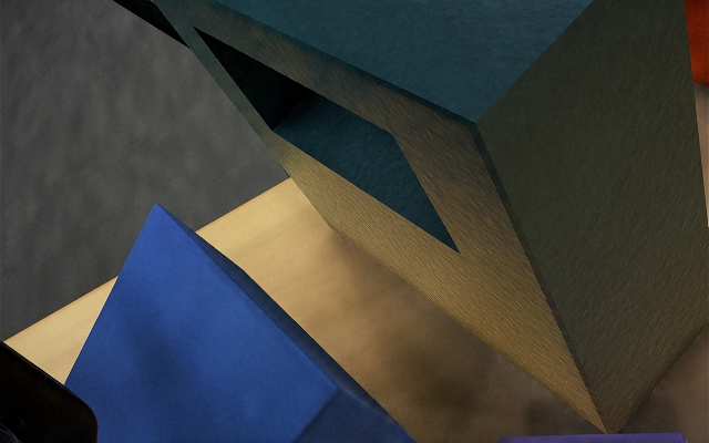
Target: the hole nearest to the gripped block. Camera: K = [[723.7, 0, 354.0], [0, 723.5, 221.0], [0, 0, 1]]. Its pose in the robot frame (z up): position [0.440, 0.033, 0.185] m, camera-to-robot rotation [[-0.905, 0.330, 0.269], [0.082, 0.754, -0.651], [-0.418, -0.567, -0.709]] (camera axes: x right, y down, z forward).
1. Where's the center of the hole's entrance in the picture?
[316, 131]

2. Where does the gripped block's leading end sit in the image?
[279, 314]

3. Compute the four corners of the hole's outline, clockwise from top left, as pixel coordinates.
[191, 24], [391, 133], [461, 255], [271, 130]

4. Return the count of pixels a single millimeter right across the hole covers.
4.5

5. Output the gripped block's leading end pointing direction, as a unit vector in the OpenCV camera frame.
[0.66, -0.74, 0.10]

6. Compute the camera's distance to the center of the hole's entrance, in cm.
16.4 cm

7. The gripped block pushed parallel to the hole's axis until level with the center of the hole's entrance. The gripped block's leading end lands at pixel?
[385, 205]

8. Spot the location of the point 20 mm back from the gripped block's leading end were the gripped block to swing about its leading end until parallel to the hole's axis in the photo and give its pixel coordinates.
[215, 380]

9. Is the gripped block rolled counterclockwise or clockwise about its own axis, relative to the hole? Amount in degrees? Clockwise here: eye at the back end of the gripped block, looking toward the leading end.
2° clockwise

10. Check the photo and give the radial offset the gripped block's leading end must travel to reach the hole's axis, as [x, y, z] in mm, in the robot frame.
[7.1, -9.9, 19.8]

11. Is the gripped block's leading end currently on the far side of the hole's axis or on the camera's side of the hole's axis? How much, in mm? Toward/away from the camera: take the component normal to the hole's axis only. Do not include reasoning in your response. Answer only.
4.5 mm to the far side

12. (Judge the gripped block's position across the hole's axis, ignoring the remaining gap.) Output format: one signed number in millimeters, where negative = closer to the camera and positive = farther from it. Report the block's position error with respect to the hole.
4.5

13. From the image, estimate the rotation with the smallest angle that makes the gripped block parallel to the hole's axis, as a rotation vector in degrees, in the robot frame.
[3, -4, 1]

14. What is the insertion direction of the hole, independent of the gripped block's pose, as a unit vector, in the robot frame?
[-0.81, -0.58, 0.00]

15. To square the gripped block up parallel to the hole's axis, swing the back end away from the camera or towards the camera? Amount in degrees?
4° towards

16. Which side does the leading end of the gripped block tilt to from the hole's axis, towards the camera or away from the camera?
Towards

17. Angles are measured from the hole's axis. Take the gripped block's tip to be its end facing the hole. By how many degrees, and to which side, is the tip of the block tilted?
3° to the left

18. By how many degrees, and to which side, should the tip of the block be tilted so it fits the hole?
3° to the right
